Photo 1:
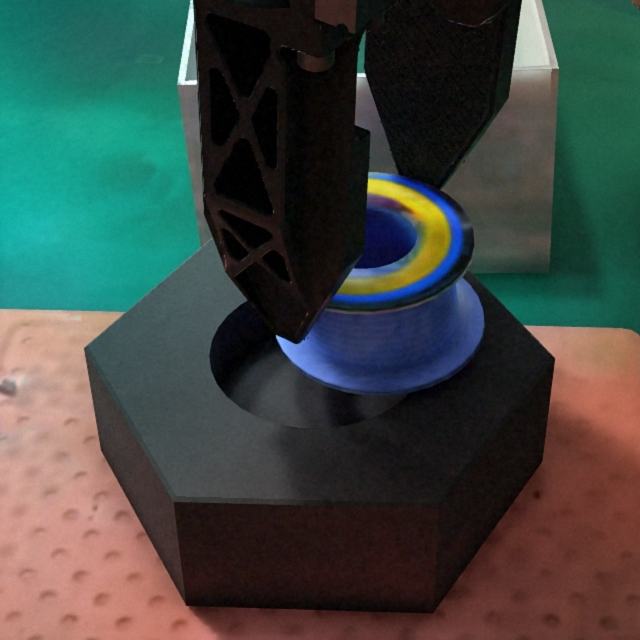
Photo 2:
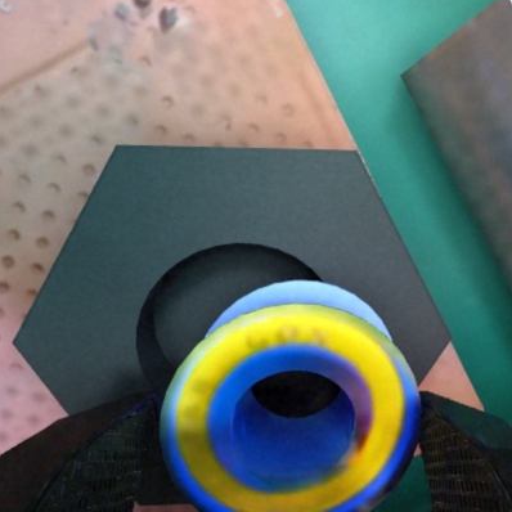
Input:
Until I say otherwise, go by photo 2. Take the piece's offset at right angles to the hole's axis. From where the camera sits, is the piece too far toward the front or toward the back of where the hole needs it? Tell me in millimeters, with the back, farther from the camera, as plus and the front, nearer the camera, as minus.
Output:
+7 mm
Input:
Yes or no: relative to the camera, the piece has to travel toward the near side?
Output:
Yes
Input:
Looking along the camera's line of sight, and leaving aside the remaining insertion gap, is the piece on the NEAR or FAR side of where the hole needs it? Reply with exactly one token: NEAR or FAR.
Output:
FAR
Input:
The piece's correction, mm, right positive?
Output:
-12 mm
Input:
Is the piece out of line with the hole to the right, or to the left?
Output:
right
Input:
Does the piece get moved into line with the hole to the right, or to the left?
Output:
left
